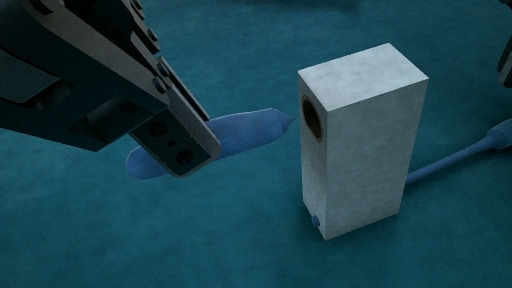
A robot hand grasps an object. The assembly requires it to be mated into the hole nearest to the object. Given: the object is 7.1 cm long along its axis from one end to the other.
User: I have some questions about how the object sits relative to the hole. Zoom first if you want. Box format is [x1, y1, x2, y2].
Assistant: [170, 20, 360, 210]
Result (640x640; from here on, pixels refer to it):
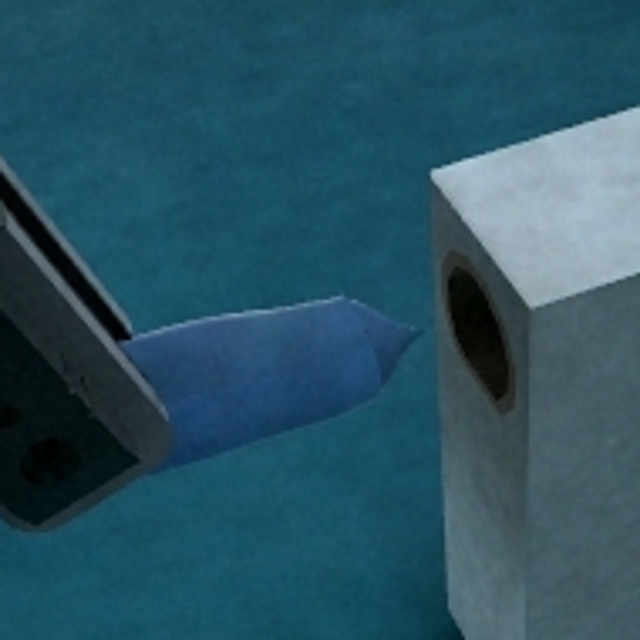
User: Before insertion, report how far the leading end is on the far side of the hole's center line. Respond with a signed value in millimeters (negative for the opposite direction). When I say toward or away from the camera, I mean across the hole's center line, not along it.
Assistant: -3.7
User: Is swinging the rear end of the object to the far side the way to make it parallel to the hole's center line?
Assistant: No
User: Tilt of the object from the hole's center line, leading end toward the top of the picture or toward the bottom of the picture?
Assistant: Down
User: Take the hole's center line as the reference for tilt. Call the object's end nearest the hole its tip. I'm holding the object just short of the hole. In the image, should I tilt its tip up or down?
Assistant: Up
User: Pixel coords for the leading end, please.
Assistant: [426, 330]
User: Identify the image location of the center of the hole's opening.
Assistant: [477, 334]
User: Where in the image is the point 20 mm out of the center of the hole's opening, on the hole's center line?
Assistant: [329, 383]
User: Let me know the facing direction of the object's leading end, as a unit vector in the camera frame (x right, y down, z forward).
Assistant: [0.96, -0.26, 0.08]
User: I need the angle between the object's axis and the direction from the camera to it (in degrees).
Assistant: 79.1
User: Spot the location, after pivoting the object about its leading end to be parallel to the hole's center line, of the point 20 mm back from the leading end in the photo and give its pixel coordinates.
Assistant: [273, 380]
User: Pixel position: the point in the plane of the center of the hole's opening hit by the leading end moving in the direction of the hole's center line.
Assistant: [480, 313]
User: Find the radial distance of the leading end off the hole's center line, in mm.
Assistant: 4.4
